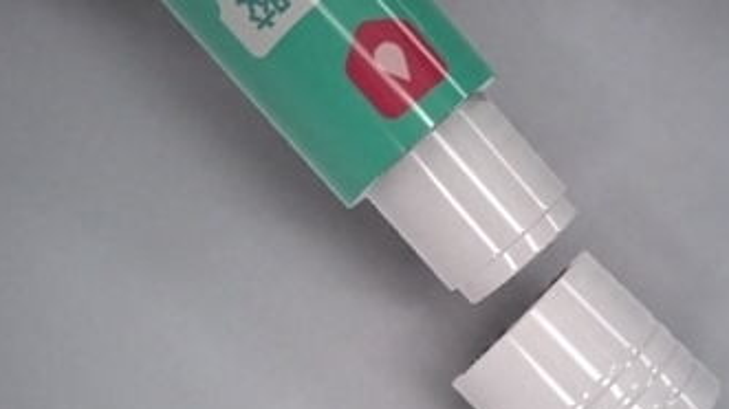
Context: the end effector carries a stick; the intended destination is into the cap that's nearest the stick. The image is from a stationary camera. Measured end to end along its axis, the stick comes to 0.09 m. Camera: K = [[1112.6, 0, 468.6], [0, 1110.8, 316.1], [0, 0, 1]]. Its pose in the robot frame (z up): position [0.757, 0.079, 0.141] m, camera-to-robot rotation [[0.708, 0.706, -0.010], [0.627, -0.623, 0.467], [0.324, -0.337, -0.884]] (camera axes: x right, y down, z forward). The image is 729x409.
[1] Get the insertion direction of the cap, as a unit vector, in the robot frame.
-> [1.00, 0.00, 0.00]
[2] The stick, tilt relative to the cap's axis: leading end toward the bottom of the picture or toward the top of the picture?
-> down
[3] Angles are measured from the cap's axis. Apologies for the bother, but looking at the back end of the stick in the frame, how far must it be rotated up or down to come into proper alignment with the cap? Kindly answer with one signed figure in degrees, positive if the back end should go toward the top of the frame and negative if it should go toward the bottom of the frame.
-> -4°
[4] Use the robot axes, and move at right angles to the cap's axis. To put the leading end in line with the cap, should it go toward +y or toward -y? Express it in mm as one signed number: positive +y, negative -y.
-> -1.7
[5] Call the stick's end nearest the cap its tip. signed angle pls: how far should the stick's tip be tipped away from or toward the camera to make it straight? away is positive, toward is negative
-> -6°
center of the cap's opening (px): (518, 317)
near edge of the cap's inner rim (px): (518, 319)
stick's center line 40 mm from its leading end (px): (310, 15)
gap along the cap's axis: 4.9 mm
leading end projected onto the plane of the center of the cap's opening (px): (552, 284)
